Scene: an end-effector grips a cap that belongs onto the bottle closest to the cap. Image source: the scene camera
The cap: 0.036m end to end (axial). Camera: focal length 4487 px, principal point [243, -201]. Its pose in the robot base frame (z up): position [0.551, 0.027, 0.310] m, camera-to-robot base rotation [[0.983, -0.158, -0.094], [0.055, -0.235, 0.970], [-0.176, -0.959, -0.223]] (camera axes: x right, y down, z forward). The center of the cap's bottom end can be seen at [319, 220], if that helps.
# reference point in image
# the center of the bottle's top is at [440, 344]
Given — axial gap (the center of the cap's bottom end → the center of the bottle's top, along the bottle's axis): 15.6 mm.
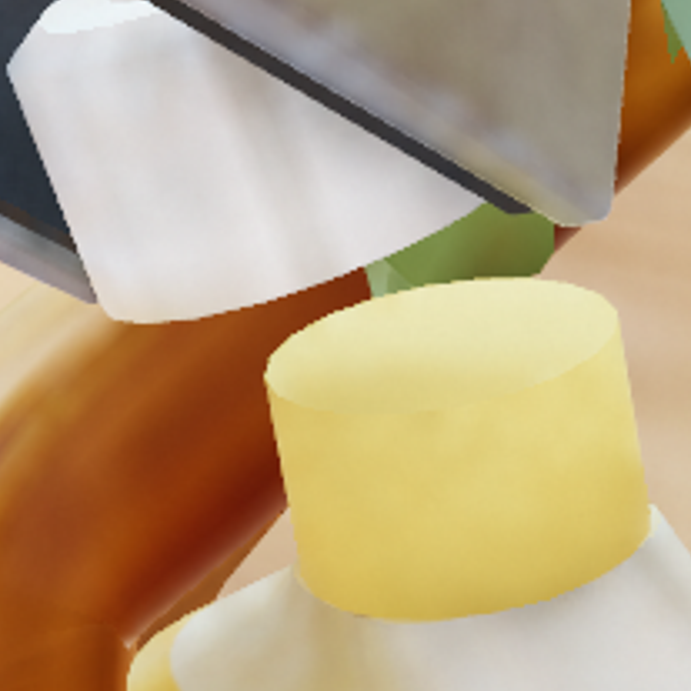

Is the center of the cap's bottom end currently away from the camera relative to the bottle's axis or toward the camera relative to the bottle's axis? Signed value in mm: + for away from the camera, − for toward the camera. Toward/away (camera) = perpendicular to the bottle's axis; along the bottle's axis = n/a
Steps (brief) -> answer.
Leading end at [319, 220], bottle at [440, 344]
Gap along the axis ≈ 15.6 mm
Pushed straight on, it lands at [360, 438]
Its miss has a component of 78.8 px toward the camera
Scale that way ≈ 5.19 px/mm
Offset = 78.8 / 5.19 = 15.2 mm
So: -15.2

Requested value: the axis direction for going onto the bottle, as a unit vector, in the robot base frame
[0.00, 0.00, -1.00]

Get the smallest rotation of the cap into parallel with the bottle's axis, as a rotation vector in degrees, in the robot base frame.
[3, 11, 0]

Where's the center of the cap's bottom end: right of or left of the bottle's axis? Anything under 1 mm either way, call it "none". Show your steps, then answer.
Leading end at [319, 220], bottle at [440, 344]
Gap along the axis ≈ 15.6 mm
Pushed straight on, it lands at [360, 438]
Its miss has a component of 96.4 px left
Scale that way ≈ 14.63 px/mm
Offset = 96.4 / 14.63 = 6.6 mm
So: Left

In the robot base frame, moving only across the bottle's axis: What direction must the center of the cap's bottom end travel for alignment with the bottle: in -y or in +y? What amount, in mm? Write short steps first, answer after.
Move right ≈ 6.6 mm, along [1.00, 0.09, 0.00]
Move away from the camera ≈ 15.2 mm, along [-0.09, 1.00, 0.00]
y: 6.6 × 0.09 + 15.2 × 1.0 = 15.8 mm
So: +y, 15.8 mm

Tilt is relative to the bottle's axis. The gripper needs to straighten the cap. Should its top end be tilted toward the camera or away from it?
toward

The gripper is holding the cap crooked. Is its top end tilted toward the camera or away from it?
away

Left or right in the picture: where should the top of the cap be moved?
Right

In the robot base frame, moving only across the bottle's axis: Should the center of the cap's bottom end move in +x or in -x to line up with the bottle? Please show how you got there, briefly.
Move right ≈ 6.6 mm, along [1.00, 0.09, 0.00]
Move away from the camera ≈ 15.2 mm, along [-0.09, 1.00, 0.00]
x: 6.6 × 1.0 + 15.2 × -0.09 = 5.2 mm
So: +x

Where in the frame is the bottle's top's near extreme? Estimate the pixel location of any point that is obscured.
[454, 407]

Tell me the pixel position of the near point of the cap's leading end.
[324, 281]

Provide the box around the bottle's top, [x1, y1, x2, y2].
[267, 278, 615, 414]

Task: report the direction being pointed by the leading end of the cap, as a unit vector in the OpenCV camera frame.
[0.36, 0.92, 0.15]

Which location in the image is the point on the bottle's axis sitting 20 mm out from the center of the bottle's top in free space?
[392, 74]

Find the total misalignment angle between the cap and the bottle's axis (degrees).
11°
